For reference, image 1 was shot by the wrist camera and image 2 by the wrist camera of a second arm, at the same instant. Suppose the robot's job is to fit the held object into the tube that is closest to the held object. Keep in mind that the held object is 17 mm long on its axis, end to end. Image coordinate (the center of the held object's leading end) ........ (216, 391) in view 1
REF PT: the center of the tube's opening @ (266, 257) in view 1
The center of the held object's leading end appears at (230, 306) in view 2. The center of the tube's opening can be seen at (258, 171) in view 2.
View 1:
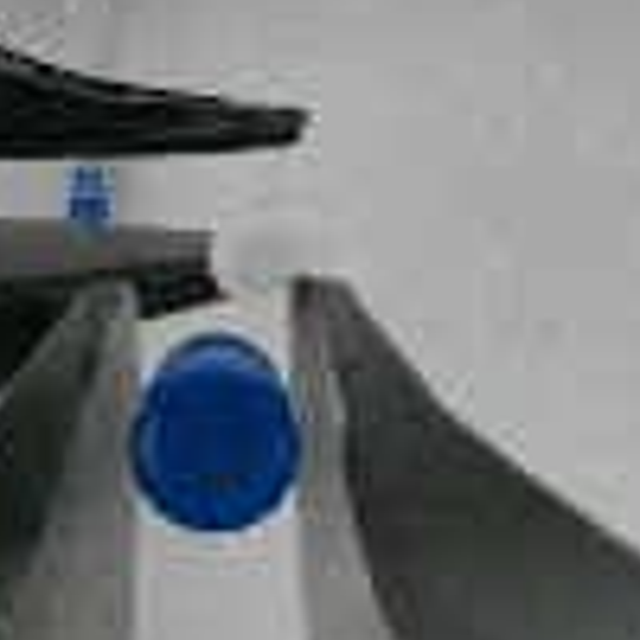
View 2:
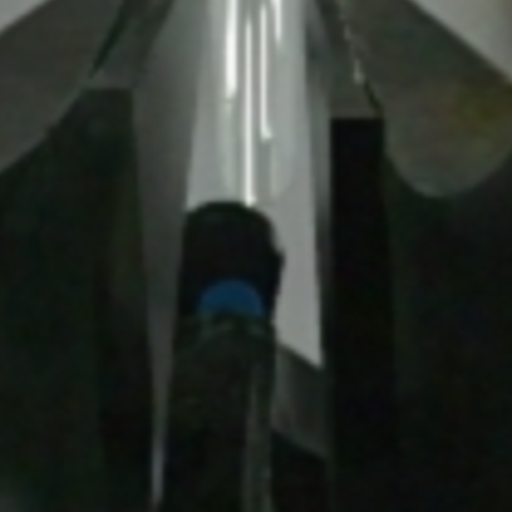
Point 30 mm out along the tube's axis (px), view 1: (270, 319)
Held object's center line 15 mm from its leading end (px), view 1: (214, 444)
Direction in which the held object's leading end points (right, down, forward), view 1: [0.01, -0.07, 1.00]
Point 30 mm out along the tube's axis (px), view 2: (260, 268)
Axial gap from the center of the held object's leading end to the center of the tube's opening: 33.6 mm
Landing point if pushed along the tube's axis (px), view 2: (223, 199)
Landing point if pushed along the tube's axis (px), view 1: (222, 307)

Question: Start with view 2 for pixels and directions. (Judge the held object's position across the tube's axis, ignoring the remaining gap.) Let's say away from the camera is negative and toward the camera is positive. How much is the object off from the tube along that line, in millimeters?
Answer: +4.6 mm

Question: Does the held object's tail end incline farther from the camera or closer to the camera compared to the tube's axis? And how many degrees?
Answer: Unclear from this view: probably between 20° closer and 10° farther. A closer look or another angle would help.
